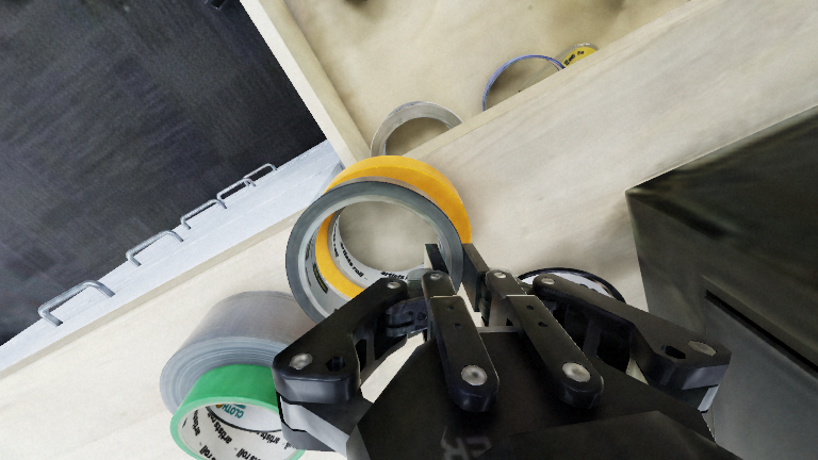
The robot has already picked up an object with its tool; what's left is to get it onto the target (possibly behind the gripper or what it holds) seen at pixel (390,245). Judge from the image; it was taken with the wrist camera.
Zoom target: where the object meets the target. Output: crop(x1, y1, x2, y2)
crop(160, 50, 510, 400)
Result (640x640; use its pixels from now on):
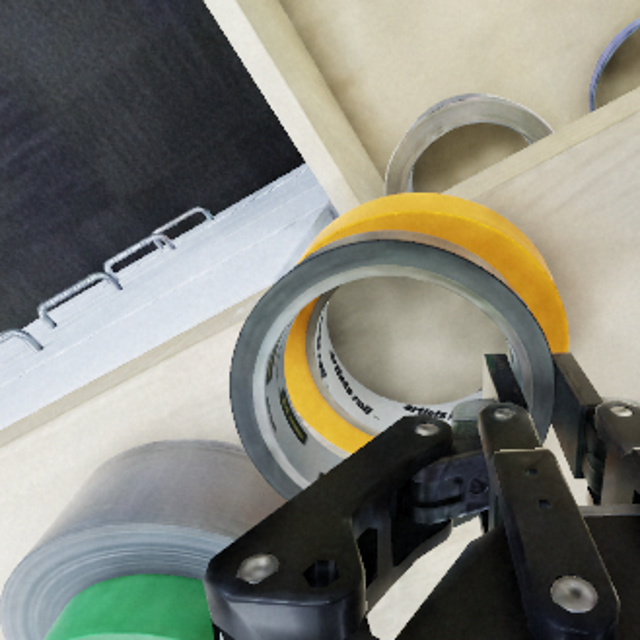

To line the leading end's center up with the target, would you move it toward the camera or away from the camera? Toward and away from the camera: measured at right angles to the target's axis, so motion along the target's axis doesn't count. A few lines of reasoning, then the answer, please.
Leading end at (398, 371), target at (421, 356)
Gap along the axis ≈ 14.2 mm
Pushed straight on, it lands at (401, 350)
Its miss has a component of 3.9 px toward the camera
Scale that way ≈ 2.42 px/mm
Offset = 3.9 / 2.42 = 1.6 mm
Answer: away

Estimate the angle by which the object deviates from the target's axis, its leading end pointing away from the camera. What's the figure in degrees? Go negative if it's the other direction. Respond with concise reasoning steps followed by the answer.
If it were straight, the object would be seen about 32° from end-on
It's seen about 22° from end-on
Its tail end leans 32 - 22 = 10° toward the camera, so its leading end points away from the camera
Answer: +10

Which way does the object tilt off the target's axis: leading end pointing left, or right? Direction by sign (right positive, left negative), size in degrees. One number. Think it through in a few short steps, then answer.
Leading end at (398, 371)
20 mm back along its center line: (395, 396)
If it were straight, that would be at (394, 406)
The difference has a component of 0.5 px right
At about 3.35 px/mm, that's 0.5 / 3.35 = 0.1 mm
Its tail end leans asin(0.1 / 20) = 0° that way
Answer: 0

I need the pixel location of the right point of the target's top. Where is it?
(566, 368)

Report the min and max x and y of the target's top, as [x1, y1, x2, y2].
[270, 211, 569, 470]

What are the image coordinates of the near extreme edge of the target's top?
(435, 210)

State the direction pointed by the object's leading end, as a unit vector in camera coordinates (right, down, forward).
[-0.06, -0.29, 0.95]

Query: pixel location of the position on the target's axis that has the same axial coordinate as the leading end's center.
(420, 377)
